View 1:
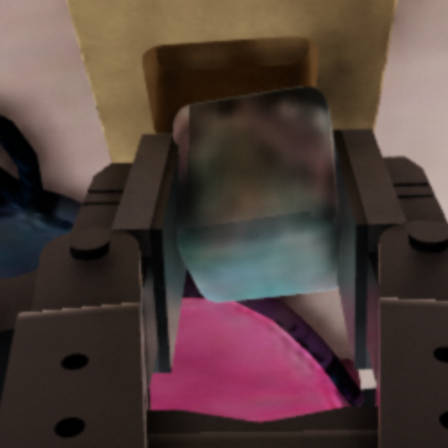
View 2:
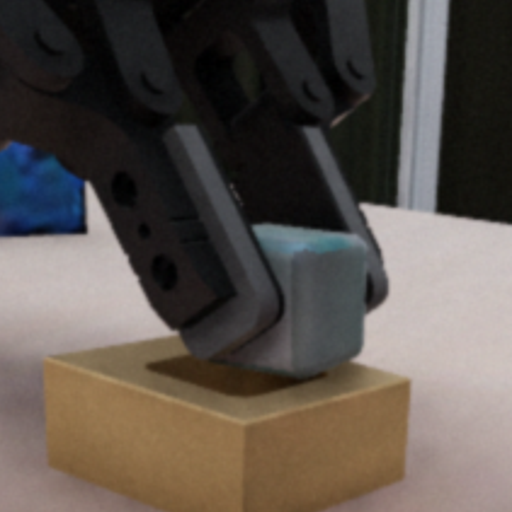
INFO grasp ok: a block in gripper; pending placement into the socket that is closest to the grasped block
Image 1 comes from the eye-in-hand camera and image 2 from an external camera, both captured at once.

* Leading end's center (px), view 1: (259, 131)
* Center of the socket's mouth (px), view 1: (231, 92)
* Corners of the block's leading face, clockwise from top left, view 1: (171, 95), (321, 77), (338, 164), (206, 178)
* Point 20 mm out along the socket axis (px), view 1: (232, 200)
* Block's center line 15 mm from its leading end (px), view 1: (260, 208)
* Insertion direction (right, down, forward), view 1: [-0.01, -0.83, 0.55]
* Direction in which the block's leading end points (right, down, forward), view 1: [-0.01, -0.80, 0.60]
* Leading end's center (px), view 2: (283, 361)
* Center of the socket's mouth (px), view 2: (237, 370)
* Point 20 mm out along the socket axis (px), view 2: (239, 270)
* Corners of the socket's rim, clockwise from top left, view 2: (129, 364), (234, 344), (340, 375), (241, 399)
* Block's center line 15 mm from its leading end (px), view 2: (282, 286)
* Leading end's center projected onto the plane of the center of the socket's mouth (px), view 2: (282, 375)
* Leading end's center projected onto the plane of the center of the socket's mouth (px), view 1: (258, 117)
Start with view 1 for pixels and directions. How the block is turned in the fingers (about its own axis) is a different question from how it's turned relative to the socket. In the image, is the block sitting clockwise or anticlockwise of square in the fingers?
anticlockwise
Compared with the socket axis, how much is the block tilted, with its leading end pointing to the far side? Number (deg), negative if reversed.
3
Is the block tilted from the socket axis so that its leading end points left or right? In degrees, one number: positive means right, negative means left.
0
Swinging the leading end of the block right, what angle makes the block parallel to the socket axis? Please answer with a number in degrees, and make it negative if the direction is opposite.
0
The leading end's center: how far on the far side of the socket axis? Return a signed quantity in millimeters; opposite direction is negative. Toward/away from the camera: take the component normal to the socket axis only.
7.9
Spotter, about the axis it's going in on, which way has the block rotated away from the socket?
Counterclockwise
